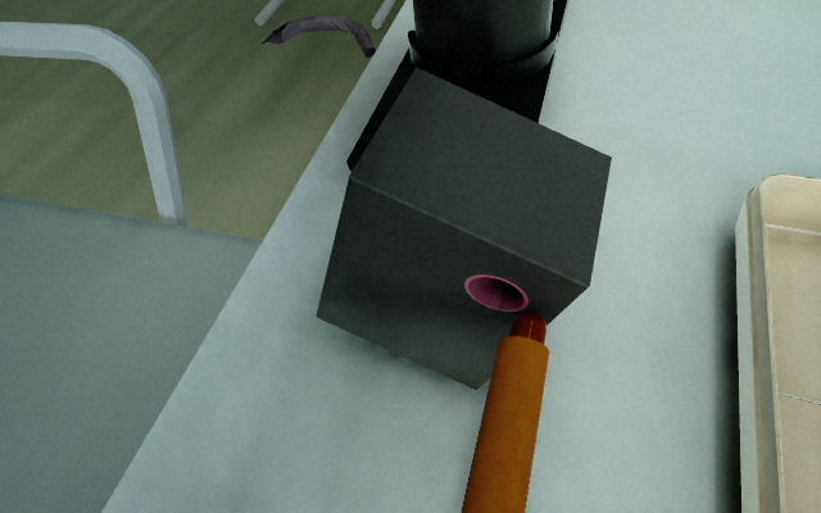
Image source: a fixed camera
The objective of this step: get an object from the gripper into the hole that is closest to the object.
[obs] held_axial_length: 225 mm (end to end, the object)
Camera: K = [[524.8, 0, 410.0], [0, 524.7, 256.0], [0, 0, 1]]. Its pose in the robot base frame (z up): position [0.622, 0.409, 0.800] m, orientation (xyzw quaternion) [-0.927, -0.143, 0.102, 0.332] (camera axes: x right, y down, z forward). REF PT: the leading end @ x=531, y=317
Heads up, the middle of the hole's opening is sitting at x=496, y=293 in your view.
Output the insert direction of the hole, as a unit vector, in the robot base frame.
[0.00, 1.00, 0.00]
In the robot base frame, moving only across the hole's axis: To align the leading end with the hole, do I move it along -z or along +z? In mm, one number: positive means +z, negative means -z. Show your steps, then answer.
Move right ≈ -8.3 mm, along [1.00, 0.00, -0.10]
Move farther from the camera ≈ -3.5 mm, along [-0.10, 0.00, -1.00]
z: -8.3 × -0.1 + -3.5 × -1.0 = 4.3 mm
So: +4.3
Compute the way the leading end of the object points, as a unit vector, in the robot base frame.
[-0.04, 1.00, 0.00]
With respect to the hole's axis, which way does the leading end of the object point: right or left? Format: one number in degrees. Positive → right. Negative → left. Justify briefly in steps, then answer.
Leading end at x=531, y=317
30 mm back along its center line: x=504, y=454
If it were straight, that would be at x=498, y=453
The difference has a component of 6.1 px right
At about 5.8 px/mm, that's 6.1 / 5.8 = 1.1 mm
Its rear end leans asin(1.1 / 30) = 2° that way, so its leading end points left
So: -2
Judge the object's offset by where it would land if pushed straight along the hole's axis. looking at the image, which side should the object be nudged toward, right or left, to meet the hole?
left
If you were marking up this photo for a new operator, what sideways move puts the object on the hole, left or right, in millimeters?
Left, 8.3 mm
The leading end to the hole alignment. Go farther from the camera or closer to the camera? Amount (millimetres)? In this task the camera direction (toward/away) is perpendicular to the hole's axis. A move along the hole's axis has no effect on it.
3.5 mm closer
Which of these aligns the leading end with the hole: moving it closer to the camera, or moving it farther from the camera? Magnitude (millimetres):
3.5 mm closer
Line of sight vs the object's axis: 56°
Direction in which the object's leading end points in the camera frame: [0.30, -0.74, 0.60]
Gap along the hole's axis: 1.1 mm
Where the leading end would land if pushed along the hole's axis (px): x=532, y=313
